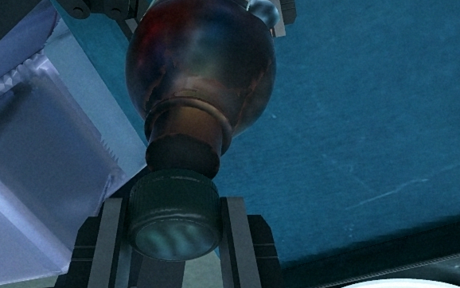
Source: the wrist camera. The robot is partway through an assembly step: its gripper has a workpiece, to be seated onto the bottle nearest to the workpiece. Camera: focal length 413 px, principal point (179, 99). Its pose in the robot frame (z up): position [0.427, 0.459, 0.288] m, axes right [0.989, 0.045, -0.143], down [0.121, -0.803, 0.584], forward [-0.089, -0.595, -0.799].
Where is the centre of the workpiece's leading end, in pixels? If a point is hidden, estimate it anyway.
(174, 196)

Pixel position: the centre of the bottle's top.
(182, 161)

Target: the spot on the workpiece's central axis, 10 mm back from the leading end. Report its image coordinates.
(174, 223)

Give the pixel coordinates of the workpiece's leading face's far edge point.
(169, 220)

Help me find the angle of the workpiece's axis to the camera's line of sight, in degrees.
55.0 degrees

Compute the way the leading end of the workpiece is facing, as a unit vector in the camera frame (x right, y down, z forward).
[-0.01, -0.67, 0.74]

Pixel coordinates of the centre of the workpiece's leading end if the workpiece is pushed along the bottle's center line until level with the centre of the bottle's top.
(179, 172)

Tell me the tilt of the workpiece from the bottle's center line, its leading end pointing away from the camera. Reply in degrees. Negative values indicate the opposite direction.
-4.5

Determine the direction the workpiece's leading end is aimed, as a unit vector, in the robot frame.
[-0.16, 0.09, -0.98]

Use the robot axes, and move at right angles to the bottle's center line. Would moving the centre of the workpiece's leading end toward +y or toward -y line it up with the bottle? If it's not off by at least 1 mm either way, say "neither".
+y

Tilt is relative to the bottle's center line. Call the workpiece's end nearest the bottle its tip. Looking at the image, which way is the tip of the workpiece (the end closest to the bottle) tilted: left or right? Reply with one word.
left

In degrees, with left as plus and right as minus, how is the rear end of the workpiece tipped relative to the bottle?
-9.7°

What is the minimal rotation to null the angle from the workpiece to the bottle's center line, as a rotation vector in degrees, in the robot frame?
[-5, -9, 0]

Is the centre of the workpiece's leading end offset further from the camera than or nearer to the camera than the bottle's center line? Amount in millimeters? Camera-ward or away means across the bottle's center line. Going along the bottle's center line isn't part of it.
further, 6 mm

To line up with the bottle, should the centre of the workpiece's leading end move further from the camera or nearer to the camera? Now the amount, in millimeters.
nearer, 6 mm

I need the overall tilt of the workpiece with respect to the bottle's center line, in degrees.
10.7 degrees
